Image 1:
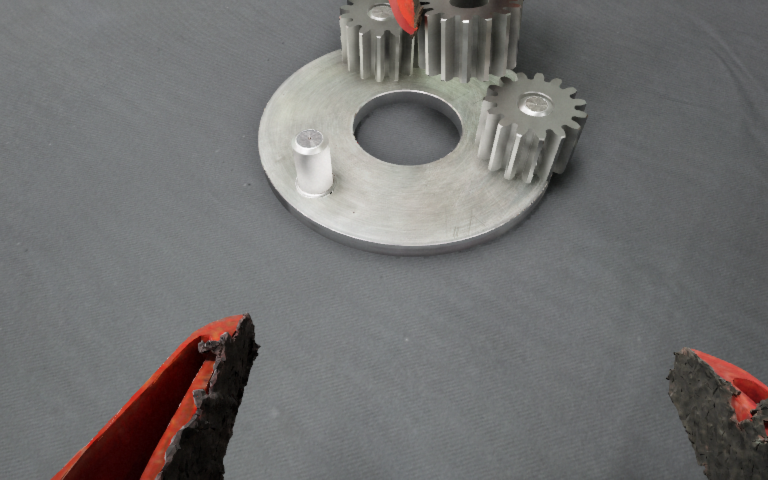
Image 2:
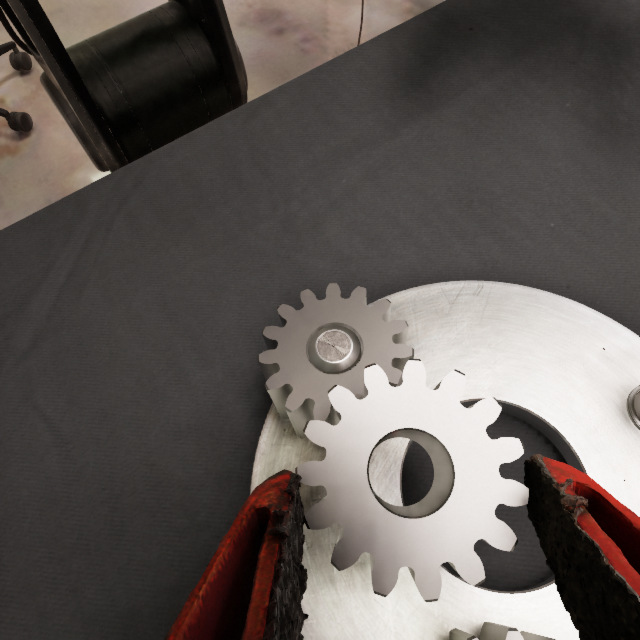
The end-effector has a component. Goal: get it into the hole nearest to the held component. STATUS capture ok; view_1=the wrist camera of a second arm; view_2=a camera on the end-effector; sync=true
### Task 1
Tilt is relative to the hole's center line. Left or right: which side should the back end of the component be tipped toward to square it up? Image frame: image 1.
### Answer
Right

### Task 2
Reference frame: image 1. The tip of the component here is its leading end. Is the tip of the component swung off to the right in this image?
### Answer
Yes.

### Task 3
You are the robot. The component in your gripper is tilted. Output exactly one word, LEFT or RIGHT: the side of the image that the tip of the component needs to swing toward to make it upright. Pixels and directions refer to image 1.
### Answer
LEFT

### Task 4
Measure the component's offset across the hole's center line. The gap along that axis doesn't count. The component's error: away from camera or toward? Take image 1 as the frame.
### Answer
Away from the camera.

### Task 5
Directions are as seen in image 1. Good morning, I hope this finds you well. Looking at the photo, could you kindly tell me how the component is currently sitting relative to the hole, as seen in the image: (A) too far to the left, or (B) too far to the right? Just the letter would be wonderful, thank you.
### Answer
B

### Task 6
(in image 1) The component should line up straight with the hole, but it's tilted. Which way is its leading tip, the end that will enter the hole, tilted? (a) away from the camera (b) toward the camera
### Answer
b
